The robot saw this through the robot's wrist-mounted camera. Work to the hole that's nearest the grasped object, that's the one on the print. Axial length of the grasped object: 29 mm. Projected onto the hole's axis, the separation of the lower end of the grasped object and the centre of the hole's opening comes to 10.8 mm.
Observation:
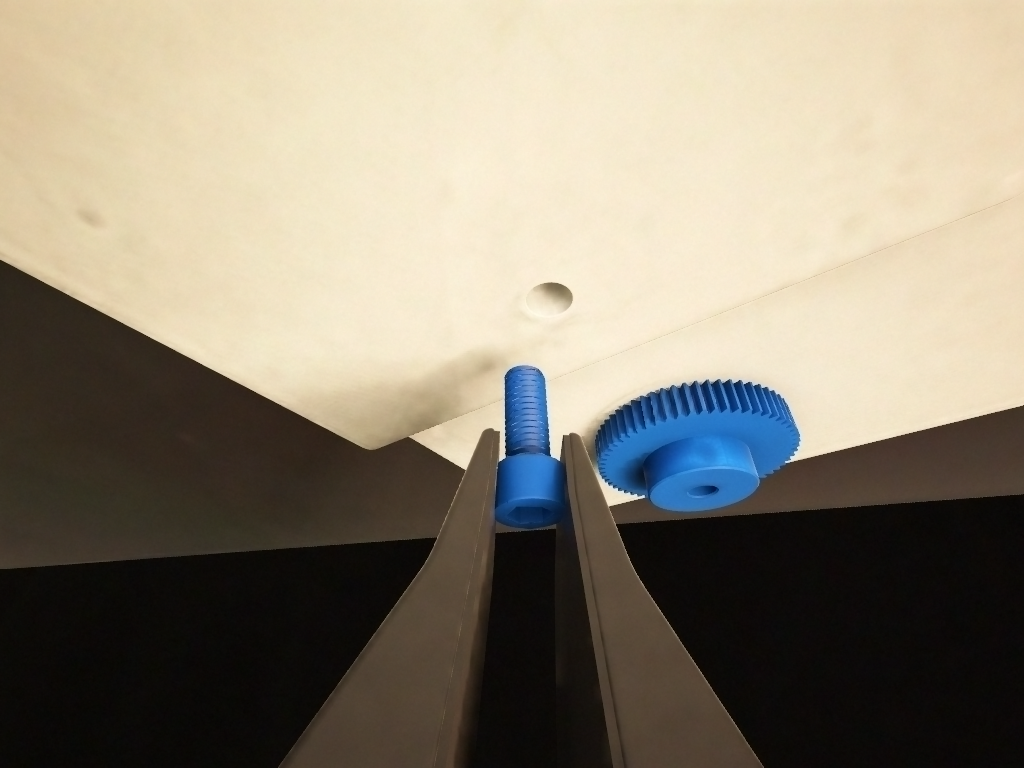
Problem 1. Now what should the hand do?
Move the grasped object 5.6 mm to the right and 10.2 mm nearer to the camera. Then guide it straight in.

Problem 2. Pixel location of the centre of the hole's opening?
[549, 300]

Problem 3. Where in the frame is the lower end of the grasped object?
[524, 378]

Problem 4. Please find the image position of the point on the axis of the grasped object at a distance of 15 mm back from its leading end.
[527, 443]

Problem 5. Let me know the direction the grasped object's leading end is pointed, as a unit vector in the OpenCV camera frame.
[-0.02, -0.79, 0.61]

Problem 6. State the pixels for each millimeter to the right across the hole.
5.2

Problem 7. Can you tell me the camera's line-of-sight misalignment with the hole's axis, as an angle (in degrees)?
44°

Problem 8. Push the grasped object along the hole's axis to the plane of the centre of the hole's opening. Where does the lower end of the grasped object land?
[523, 337]

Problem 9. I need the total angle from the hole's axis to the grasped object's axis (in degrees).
1°
